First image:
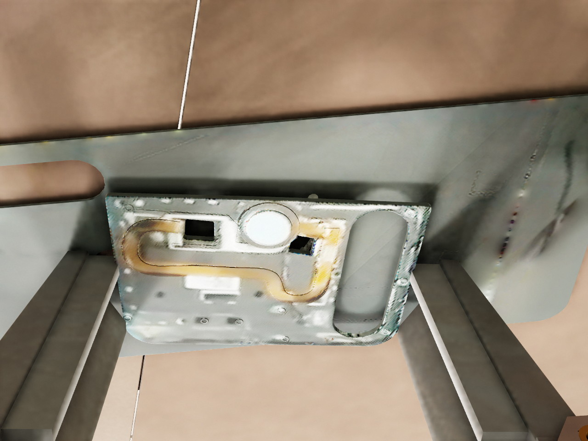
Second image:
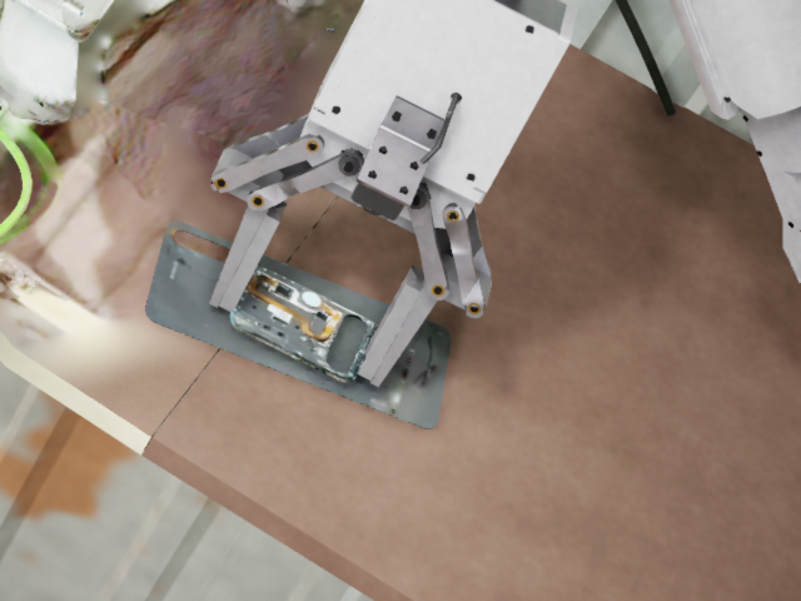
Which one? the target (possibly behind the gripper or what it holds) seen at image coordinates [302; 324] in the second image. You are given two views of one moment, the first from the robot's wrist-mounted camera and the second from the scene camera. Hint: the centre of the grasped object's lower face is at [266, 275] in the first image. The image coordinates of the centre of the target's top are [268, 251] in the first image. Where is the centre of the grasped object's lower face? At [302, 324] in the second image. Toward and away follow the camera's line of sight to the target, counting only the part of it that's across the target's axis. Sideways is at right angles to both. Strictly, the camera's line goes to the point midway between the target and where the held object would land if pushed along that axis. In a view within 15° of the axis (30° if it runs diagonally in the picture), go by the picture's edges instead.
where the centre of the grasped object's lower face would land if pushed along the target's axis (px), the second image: [299, 329]
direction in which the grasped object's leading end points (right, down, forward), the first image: [-0.04, -0.64, 0.77]
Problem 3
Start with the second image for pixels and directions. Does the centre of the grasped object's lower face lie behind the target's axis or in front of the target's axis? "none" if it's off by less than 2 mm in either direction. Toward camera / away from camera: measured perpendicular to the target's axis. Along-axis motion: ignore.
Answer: in front
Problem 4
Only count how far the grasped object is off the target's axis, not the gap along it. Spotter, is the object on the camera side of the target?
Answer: Yes
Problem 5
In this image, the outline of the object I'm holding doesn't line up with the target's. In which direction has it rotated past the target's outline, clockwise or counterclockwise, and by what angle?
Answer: Clockwise, 8°.
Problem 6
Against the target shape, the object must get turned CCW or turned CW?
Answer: CCW
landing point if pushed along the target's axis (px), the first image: [266, 264]
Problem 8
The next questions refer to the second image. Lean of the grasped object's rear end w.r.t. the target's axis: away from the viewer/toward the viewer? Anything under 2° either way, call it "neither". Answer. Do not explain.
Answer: neither
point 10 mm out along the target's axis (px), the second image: [309, 311]
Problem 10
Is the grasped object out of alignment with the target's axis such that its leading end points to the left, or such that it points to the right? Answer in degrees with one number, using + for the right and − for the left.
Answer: 1
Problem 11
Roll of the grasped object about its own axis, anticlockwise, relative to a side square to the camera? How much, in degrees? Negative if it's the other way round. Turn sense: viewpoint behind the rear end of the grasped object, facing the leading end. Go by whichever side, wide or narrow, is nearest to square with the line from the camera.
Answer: 5
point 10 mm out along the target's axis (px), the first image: [269, 282]
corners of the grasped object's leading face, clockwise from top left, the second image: [252, 263], [376, 325], [352, 387], [225, 324]
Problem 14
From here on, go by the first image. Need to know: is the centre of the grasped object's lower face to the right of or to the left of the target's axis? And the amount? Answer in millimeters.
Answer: left, 0.6 mm
